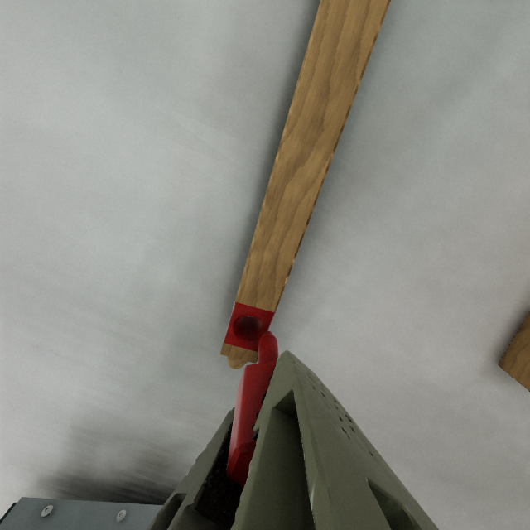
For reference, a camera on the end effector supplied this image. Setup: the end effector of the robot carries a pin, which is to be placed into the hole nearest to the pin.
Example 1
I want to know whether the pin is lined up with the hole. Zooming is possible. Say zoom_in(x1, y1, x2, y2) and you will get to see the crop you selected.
zoom_in(200, 290, 330, 420)
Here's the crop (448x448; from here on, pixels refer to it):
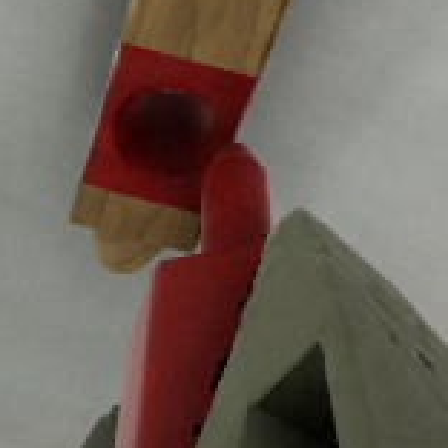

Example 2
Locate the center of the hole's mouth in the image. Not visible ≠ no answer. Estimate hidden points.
(166, 132)

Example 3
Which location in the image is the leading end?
(235, 151)

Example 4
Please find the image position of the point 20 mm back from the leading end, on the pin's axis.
(237, 297)

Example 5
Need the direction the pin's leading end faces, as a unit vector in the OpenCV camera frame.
[0.00, -0.35, 0.94]

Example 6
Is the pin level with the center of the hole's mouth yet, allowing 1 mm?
yes

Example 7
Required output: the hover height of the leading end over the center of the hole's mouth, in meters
0.0005 m

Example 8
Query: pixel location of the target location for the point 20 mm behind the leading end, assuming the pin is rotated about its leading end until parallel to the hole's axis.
(231, 297)

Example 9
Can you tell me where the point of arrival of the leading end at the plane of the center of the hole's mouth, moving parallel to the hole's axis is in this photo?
(235, 149)

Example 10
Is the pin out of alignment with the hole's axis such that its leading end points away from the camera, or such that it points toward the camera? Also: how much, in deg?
0°

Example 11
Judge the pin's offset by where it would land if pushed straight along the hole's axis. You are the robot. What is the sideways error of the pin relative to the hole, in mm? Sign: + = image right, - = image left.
+7.9 mm

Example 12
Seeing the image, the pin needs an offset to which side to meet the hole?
The left

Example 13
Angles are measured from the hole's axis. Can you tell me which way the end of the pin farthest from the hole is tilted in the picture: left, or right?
Right

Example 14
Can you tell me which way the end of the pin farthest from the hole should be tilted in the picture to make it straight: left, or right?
Left

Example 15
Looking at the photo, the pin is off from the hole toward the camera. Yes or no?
No

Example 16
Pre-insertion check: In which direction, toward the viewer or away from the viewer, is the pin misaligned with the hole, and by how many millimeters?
Away from the viewer, 1.4 mm

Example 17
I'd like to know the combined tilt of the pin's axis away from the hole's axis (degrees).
2°
